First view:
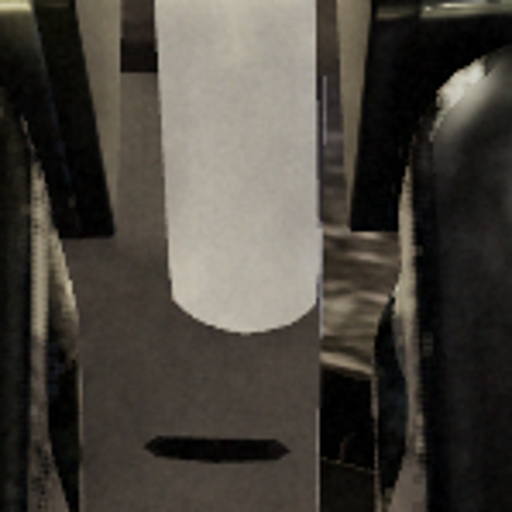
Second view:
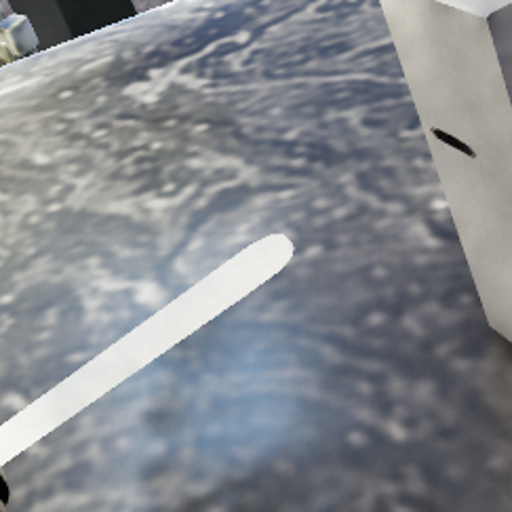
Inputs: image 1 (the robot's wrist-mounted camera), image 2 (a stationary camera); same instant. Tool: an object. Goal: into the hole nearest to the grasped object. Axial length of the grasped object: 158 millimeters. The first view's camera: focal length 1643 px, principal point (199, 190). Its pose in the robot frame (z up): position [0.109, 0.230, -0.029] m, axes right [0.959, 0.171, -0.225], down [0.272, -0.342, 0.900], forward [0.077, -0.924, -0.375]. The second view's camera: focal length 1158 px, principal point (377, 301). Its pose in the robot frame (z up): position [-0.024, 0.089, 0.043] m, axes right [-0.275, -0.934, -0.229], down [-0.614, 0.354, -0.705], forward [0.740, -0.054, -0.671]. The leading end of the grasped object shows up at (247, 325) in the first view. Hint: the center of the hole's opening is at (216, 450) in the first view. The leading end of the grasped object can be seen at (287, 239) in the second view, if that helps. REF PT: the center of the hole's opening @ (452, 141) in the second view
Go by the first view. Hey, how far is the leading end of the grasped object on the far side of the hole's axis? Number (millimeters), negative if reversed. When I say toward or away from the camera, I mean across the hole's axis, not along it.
2.7
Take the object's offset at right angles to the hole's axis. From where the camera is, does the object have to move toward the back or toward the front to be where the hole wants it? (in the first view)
front
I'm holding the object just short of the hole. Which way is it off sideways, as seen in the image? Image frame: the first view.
Right.
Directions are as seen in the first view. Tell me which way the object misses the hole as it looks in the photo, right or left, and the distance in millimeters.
Right, 4.8 millimeters
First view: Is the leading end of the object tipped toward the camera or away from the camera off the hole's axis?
Toward
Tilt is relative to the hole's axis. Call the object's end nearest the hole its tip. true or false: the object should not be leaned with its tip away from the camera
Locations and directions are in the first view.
false
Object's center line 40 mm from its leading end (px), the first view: (225, 67)
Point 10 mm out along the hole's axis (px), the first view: (211, 425)
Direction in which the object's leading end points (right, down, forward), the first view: [0.06, 0.52, 0.85]
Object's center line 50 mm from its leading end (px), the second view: (34, 425)
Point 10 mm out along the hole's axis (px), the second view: (401, 168)
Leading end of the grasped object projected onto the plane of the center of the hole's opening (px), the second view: (445, 152)
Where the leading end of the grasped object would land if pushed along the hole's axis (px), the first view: (257, 419)
